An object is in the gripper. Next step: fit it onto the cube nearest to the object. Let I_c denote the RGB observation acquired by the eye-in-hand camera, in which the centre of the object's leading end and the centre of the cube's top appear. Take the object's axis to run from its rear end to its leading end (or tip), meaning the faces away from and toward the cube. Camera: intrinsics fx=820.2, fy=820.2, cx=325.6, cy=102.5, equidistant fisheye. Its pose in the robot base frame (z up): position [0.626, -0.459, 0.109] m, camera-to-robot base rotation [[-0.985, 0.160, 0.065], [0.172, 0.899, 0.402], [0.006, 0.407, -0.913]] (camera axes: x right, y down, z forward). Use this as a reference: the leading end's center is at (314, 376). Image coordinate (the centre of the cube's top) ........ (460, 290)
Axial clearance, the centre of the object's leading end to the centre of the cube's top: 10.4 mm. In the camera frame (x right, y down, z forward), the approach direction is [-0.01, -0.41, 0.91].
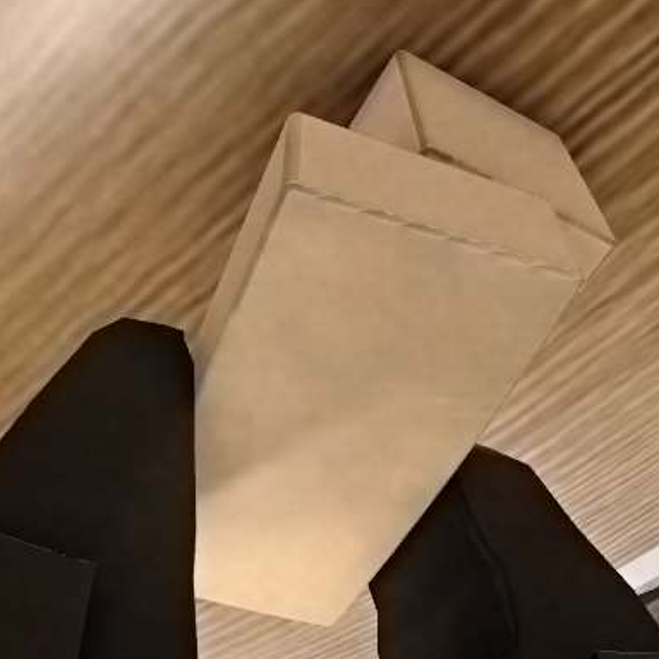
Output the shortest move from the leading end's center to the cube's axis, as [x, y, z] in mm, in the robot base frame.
[-18.2, -1.0, 0.0]
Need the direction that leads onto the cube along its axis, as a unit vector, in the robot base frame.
[0.00, 0.00, -1.00]
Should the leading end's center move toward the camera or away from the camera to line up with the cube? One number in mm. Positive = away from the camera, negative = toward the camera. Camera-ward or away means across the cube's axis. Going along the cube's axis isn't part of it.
-1.9
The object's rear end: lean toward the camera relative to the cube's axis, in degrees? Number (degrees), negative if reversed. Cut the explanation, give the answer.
1
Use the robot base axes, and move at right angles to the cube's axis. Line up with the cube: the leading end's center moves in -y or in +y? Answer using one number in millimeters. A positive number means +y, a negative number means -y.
-1.0
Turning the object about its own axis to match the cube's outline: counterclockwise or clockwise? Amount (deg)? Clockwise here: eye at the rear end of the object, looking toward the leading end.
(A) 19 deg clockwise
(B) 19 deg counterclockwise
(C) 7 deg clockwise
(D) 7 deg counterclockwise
C
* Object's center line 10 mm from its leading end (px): (315, 439)
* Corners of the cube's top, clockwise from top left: (426, 141), (624, 242), (484, 406), (295, 332)
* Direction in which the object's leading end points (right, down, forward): [-0.02, -0.40, 0.92]
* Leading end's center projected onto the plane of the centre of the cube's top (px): (315, 319)
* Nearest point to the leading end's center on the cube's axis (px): (473, 346)
